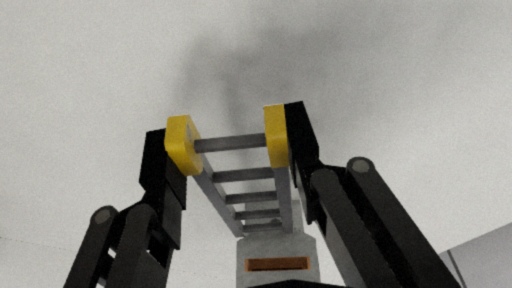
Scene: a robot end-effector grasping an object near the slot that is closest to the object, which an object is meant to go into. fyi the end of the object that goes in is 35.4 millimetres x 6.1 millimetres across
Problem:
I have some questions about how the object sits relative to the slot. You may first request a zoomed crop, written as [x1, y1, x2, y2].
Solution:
[180, 118, 350, 288]
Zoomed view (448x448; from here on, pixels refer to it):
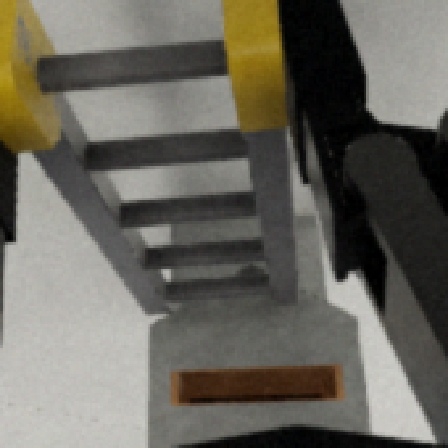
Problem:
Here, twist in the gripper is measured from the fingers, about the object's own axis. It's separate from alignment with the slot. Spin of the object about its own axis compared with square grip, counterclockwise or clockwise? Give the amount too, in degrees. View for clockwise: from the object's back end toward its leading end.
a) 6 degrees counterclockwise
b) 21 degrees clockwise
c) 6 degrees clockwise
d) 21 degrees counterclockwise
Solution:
c
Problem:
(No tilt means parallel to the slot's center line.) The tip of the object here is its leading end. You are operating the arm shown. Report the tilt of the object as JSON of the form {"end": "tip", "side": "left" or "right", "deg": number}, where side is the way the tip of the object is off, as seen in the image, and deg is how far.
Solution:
{"end": "tip", "side": "right", "deg": 4}
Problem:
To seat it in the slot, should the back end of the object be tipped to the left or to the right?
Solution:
right
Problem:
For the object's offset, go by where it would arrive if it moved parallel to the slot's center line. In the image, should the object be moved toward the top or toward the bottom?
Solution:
Bottom
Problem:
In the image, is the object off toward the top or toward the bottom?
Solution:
Top
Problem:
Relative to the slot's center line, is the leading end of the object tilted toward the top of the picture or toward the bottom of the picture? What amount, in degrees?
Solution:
0 degrees
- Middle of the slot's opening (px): [256, 384]
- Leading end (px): [225, 304]
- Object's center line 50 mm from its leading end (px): [198, 234]
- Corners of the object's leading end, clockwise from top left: [157, 303], [292, 293], [293, 306], [157, 316]
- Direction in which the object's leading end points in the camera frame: [0.12, 0.51, 0.85]
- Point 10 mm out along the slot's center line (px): [256, 377]
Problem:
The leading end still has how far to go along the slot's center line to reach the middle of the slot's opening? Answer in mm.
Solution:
Unclear from nearly end-on: probably 0 to 9 mm. A side view would settle it.
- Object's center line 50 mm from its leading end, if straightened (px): [217, 235]
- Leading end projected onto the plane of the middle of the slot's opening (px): [225, 309]
